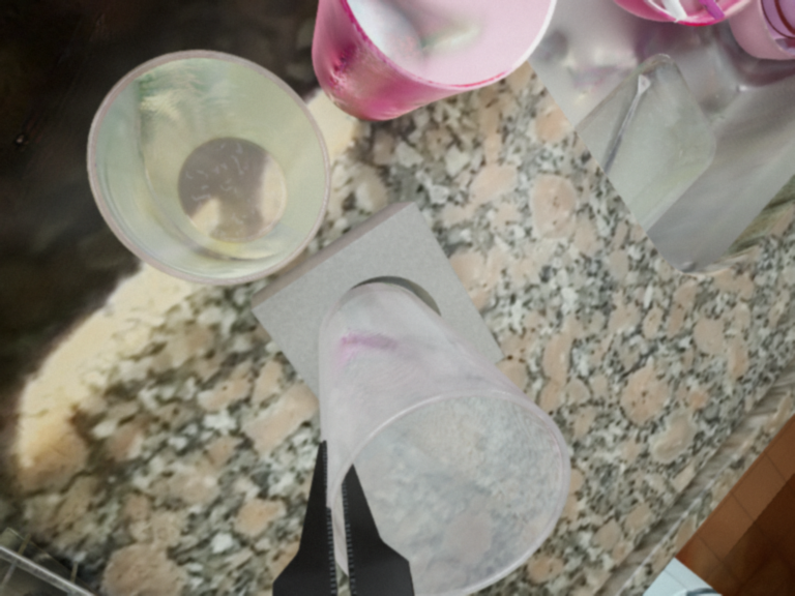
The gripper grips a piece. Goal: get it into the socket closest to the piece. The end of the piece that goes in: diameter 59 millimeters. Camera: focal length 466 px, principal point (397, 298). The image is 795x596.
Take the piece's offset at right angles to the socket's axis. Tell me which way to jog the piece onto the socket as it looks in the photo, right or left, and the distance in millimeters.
Right, 6.6 millimeters

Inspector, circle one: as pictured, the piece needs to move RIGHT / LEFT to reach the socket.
Right

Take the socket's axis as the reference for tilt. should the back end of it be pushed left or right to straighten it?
right

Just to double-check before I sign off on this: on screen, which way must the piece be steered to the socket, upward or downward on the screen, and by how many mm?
Downward, 2.5 mm

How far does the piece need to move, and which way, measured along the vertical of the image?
2.5 mm toward the bottom

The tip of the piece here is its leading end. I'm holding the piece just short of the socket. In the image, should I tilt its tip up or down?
Down

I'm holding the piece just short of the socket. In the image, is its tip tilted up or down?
Up

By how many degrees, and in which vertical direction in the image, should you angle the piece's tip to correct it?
9° down
